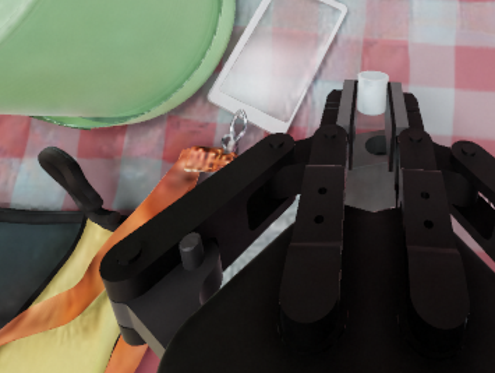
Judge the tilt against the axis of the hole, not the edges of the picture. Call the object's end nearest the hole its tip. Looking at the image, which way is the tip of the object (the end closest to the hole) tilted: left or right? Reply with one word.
left
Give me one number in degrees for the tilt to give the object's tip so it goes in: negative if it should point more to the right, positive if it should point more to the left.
-6°
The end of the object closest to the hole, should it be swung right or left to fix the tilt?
It should be swung right.
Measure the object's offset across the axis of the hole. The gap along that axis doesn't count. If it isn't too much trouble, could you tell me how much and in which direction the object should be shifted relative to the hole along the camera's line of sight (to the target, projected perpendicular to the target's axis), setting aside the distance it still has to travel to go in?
3 mm toward the camera
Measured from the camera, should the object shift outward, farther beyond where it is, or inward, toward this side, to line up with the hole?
Inward
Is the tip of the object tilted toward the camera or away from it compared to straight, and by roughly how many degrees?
Toward the camera, 8°
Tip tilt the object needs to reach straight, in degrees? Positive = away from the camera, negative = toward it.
+8°
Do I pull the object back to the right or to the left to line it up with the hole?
right
